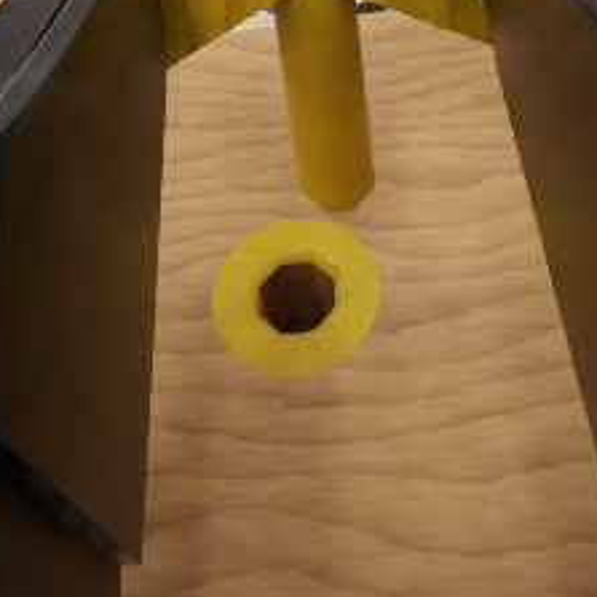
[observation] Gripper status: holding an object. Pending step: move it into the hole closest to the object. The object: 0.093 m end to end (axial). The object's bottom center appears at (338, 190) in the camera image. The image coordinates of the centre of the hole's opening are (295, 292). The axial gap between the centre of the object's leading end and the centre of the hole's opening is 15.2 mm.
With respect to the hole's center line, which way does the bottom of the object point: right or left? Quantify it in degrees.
Left, 3.9°
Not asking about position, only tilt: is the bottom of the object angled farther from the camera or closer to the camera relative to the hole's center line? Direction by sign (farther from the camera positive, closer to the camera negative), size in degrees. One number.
-0.6
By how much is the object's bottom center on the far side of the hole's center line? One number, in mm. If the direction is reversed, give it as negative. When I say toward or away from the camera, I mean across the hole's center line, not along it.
2
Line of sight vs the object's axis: 40.8°
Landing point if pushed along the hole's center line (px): (355, 261)
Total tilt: 4.0°
